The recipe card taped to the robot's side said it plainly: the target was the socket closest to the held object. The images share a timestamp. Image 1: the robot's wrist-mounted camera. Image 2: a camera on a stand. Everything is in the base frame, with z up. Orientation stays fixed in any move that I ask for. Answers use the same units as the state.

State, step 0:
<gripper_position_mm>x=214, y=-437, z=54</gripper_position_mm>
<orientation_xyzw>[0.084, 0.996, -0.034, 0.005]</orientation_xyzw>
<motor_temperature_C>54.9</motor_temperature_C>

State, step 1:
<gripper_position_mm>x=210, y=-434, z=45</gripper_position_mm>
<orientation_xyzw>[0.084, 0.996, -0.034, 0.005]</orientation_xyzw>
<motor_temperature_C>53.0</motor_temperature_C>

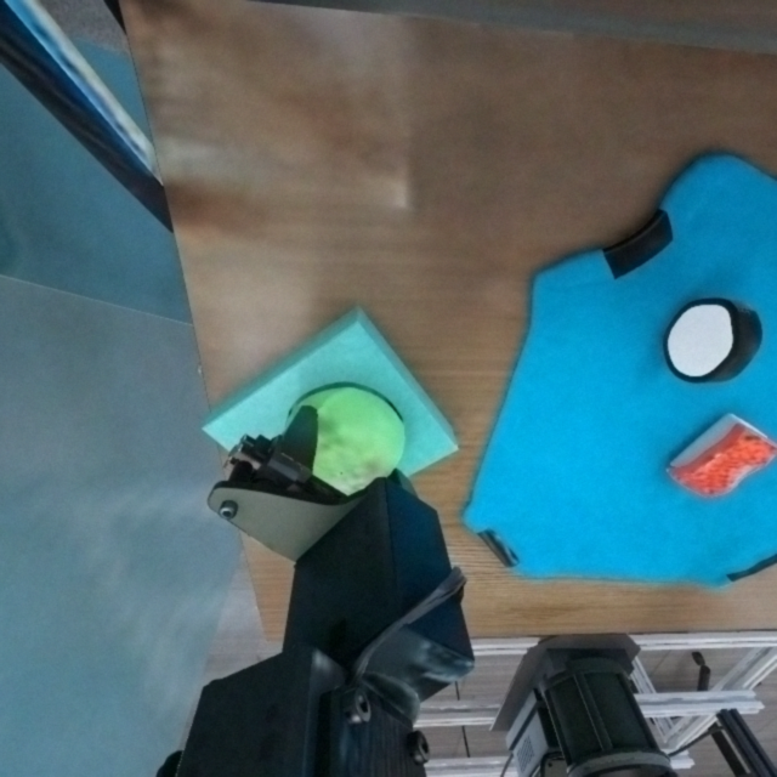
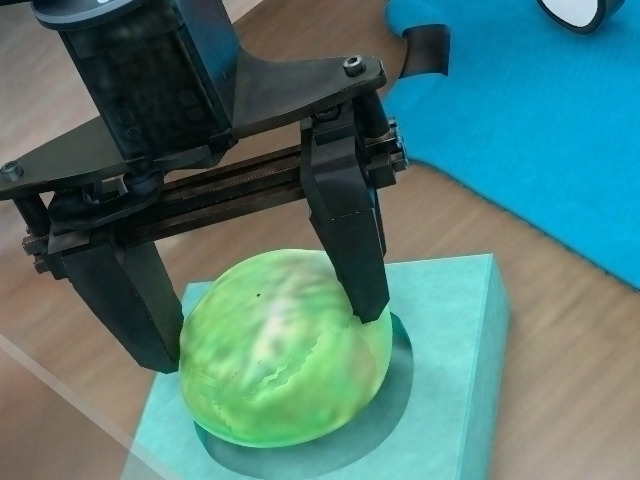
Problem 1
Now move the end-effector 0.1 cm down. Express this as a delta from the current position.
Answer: x=0, y=0, z=-1

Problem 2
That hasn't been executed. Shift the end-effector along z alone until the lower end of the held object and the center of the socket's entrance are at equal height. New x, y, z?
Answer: x=210, y=-434, z=38

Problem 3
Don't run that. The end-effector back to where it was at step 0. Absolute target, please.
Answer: x=214, y=-437, z=54
